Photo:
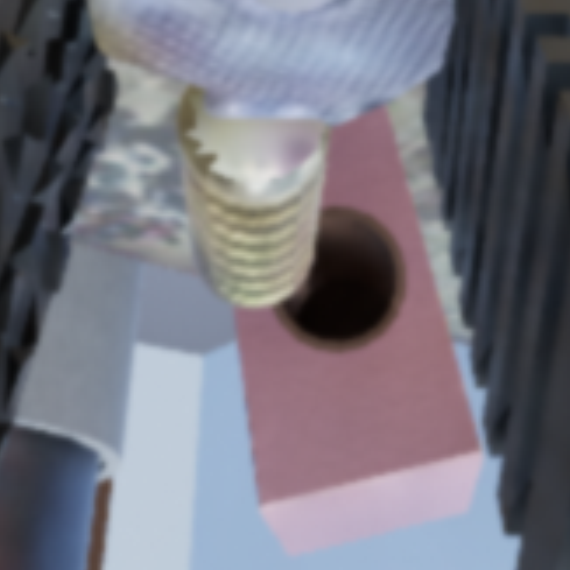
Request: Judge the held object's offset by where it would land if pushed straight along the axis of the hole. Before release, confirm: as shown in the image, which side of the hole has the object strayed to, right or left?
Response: Left
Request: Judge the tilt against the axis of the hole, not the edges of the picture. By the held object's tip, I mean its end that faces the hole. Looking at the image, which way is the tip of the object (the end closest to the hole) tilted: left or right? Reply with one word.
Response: left
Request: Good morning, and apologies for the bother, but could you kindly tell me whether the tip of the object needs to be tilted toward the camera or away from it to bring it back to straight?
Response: Toward
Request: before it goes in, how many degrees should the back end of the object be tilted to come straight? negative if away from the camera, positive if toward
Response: -2°
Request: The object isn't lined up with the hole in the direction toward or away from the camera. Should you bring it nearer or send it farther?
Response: Farther
